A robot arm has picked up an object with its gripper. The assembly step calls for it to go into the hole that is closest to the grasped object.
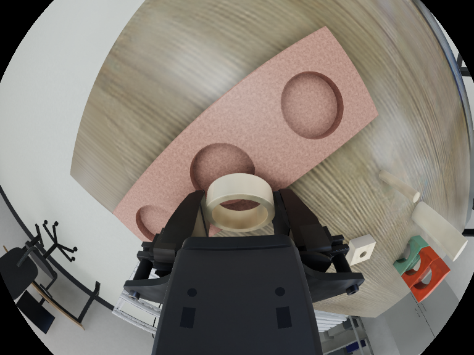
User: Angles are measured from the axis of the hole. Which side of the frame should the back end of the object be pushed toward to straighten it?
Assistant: Left
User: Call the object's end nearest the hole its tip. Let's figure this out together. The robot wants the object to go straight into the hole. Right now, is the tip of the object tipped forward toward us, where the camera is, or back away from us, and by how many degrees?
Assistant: Forward toward us, 22.1 degrees.
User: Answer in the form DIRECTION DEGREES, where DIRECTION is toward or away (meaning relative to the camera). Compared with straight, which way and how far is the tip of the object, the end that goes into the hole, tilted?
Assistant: toward 22.1
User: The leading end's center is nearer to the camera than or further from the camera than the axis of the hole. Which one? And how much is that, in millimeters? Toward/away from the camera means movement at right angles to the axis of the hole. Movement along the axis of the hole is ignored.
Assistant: further, 7.0 mm
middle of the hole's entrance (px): (222, 175)
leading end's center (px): (239, 195)
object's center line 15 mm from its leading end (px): (240, 216)
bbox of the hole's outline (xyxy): [189, 142, 255, 204]
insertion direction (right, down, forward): [0.03, -0.38, 0.92]
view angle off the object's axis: 51.2°
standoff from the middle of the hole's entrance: 11.7 mm
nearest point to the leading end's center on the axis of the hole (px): (220, 182)
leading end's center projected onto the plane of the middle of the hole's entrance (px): (240, 187)
